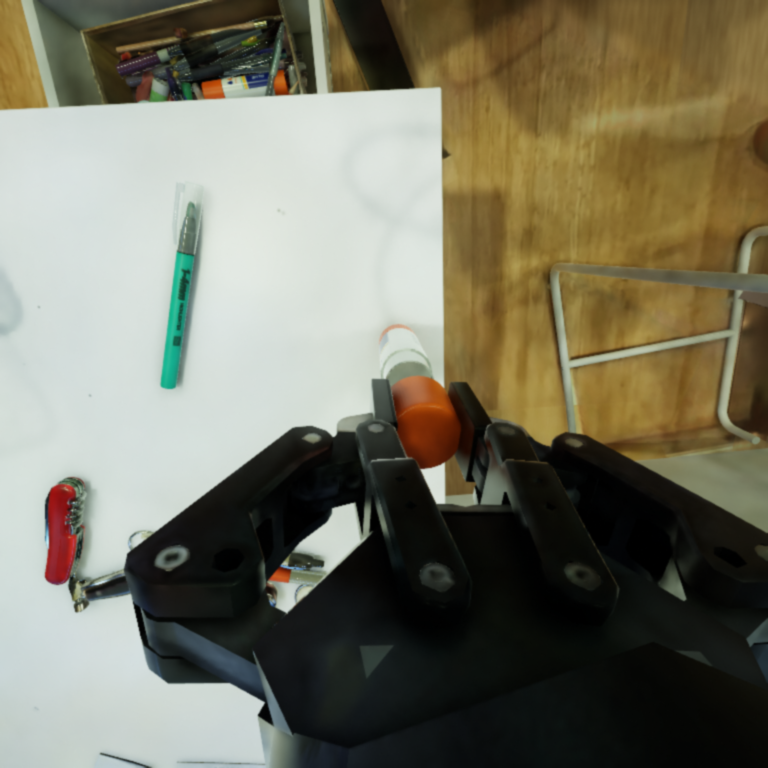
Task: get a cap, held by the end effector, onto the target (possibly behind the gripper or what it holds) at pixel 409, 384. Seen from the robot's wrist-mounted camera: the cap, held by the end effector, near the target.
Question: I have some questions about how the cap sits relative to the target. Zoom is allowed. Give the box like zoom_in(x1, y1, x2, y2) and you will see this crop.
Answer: zoom_in(340, 340, 480, 480)
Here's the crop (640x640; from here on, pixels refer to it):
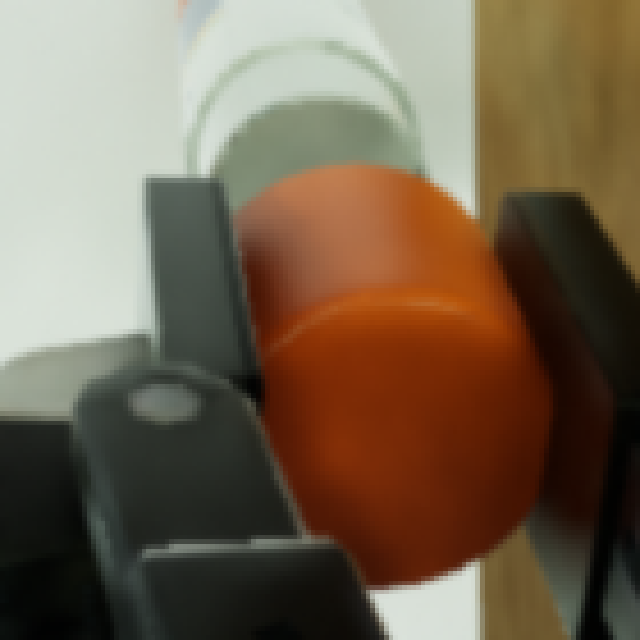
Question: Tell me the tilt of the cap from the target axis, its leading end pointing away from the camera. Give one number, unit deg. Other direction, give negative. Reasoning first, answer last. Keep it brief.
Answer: Leading end at [347, 304]
20 mm back along its center line: [379, 416]
If it were straight, that would be at [371, 392]
The difference has a component of 25.8 px away from the camera
At about 11.55 px/mm, that's 25.8 / 11.55 = 2.2 mm
Its back end leans asin(2.2 / 20) = 6° that way, so its leading end points toward the camera
Final answer: -6
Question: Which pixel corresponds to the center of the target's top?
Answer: [318, 203]
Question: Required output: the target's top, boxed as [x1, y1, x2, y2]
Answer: [204, 93, 432, 310]
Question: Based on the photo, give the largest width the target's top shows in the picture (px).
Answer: 228 px
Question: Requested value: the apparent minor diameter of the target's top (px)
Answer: 212 px
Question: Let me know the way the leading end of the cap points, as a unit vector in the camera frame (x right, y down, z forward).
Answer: [-0.06, -0.40, 0.92]
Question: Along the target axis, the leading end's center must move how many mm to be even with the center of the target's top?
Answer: 31.9 mm
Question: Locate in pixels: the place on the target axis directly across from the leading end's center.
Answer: [348, 309]
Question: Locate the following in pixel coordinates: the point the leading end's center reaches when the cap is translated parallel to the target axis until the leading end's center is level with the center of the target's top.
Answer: [317, 199]
